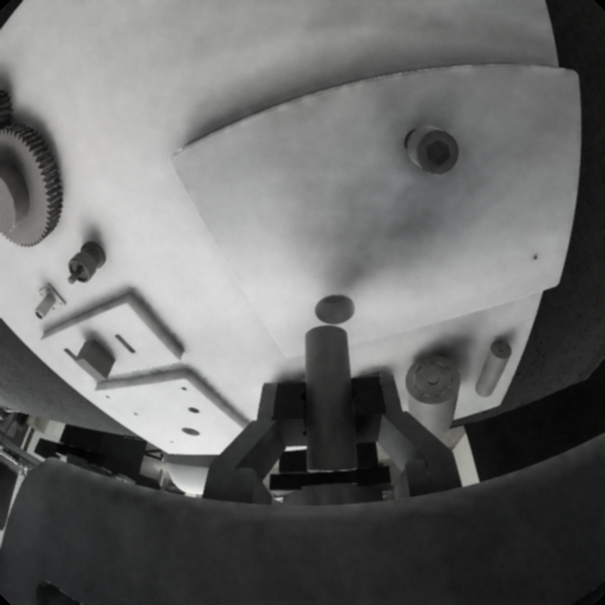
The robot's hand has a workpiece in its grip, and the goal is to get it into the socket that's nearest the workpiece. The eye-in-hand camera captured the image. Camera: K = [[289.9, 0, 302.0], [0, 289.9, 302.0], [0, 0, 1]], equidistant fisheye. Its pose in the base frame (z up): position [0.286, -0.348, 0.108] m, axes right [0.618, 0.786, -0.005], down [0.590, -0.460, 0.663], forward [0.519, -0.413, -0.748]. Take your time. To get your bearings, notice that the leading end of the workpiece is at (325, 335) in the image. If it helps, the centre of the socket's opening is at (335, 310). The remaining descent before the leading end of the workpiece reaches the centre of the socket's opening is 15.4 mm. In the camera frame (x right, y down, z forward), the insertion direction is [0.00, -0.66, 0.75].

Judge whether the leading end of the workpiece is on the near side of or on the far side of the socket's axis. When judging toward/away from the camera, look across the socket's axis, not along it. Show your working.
Leading end at (325, 335), socket at (335, 310)
Gap along the axis ≈ 15.4 mm
Pushed straight in, it lands at (324, 307)
Its miss has a component of 4.0 px to the near side
Scale that way ≈ 1.76 px/mm
Offset = 4.0 / 1.76 = 2.3 mm
Final answer: near side
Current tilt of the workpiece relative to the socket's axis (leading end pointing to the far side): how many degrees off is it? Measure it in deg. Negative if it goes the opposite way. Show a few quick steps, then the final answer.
Leading end at (325, 335)
30 mm back along its center line: (330, 413)
If it were straight, that would be at (330, 406)
The difference has a component of 10.1 px to the far side
At about 1.38 px/mm, that's 10.1 / 1.38 = 7.3 mm
Its rear end leans asin(7.3 / 30) = 14° that way, so its leading end points to the near side
Final answer: -14
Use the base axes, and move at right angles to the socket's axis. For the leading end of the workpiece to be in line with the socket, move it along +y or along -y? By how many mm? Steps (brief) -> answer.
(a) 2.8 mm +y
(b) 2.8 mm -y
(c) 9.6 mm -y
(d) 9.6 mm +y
Move right ≈ 4.6 mm, along [0.51, 0.86, 0.00]
Move to the far side ≈ 2.3 mm, along [0.86, -0.51, 0.00]
y: 4.6 × 0.86 + 2.3 × -0.51 = 2.8 mm
Final answer: a
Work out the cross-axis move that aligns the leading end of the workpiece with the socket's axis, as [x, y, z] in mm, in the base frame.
[4.3, 2.8, 0.0]
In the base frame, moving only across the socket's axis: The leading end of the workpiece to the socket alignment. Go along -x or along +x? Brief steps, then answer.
Move right ≈ 4.6 mm, along [0.51, 0.86, 0.00]
Move to the far side ≈ 2.3 mm, along [0.86, -0.51, 0.00]
x: 4.6 × 0.51 + 2.3 × 0.86 = 4.3 mm
Final answer: +x
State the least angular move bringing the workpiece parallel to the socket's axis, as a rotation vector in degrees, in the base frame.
[-8, -12, 0]
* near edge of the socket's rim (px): (334, 294)
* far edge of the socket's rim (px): (336, 324)
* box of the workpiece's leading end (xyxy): [304, 324, 347, 344]
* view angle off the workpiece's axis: 62°
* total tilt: 14°
